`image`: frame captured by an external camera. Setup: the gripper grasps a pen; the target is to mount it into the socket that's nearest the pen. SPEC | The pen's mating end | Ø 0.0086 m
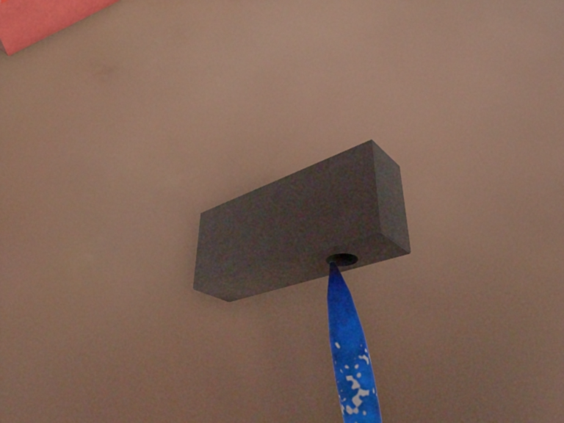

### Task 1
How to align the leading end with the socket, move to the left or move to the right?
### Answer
Right

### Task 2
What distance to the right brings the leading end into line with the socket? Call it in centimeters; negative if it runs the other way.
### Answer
0.29

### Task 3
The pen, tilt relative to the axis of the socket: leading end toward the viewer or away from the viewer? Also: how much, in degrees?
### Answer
15.9° toward

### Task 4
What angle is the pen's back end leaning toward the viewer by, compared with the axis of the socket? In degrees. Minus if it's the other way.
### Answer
-15.9

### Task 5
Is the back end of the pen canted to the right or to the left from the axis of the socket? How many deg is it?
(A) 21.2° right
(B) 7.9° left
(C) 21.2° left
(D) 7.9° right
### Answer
D

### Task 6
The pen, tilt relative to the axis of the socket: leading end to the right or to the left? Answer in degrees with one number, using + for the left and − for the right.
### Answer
7.9

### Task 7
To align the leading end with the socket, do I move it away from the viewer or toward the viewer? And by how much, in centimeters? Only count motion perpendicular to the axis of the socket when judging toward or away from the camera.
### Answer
0.29 cm away

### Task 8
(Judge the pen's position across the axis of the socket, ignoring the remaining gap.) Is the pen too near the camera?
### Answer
Yes
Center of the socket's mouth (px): (341, 260)
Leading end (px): (332, 261)
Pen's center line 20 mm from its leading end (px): (345, 328)
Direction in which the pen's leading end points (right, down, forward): [-0.16, -0.96, 0.24]
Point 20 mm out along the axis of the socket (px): (345, 323)
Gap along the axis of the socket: 0.17 cm
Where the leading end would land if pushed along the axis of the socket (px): (332, 256)
